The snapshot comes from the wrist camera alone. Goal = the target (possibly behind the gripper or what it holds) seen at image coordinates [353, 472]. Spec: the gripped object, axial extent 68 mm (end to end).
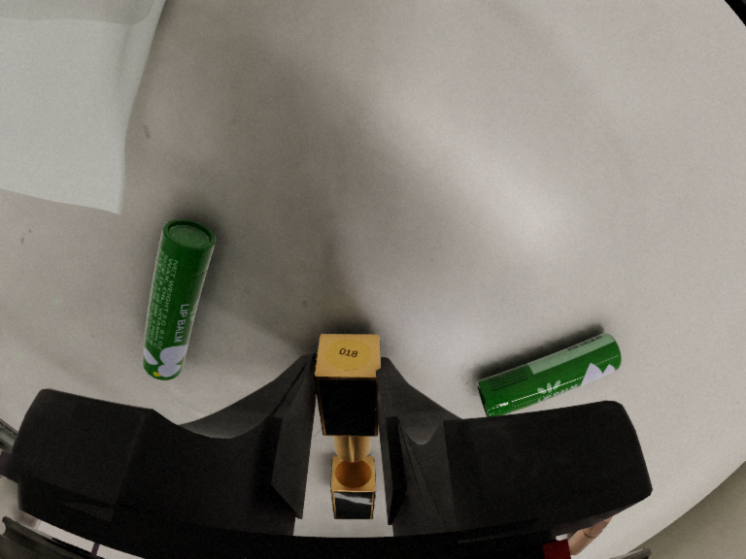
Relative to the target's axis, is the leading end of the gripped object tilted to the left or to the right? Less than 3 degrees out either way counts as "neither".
neither

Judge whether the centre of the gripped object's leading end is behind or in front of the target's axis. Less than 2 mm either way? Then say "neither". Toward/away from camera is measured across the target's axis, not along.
neither

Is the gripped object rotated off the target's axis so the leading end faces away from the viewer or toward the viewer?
away

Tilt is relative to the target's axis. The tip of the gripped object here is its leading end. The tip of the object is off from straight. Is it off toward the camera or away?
away
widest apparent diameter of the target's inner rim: 37 px
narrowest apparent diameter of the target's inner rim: 30 px
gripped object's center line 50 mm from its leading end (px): [349, 386]
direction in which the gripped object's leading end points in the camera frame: [-0.02, 0.85, 0.53]
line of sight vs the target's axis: 32.1 degrees
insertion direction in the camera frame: [-0.04, 0.88, 0.47]
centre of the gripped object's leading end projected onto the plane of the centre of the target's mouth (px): [352, 473]
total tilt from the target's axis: 4.2 degrees
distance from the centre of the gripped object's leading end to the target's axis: 0.7 mm
